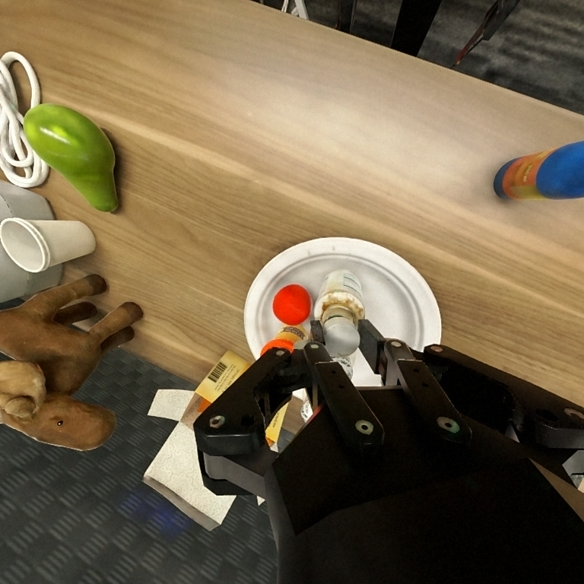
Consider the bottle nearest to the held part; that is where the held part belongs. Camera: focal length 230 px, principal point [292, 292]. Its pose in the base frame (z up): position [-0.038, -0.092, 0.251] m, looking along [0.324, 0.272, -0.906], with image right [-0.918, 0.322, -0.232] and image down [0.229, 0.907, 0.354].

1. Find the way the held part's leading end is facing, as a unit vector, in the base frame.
[0.27, 0.01, -0.96]
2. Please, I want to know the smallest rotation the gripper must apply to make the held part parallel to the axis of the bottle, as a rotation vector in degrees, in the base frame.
[-1, 15, 0]
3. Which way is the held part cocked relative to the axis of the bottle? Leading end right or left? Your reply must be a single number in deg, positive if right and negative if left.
-14
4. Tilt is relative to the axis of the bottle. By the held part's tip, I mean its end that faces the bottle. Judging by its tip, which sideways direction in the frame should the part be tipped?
Right
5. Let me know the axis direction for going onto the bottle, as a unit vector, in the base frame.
[0.00, 0.00, -1.00]
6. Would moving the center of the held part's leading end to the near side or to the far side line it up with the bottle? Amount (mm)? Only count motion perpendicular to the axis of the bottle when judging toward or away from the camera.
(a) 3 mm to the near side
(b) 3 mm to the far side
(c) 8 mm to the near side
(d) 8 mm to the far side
a
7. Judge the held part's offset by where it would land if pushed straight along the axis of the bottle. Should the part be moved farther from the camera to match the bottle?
No
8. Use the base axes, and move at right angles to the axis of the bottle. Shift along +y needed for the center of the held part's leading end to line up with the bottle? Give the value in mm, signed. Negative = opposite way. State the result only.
-3
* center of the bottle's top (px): [337, 326]
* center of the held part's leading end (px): [337, 333]
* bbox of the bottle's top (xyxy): [323, 314, 352, 339]
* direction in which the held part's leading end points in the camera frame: [-0.02, -0.27, 0.96]
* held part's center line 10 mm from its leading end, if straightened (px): [337, 341]
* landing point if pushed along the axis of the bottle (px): [338, 330]
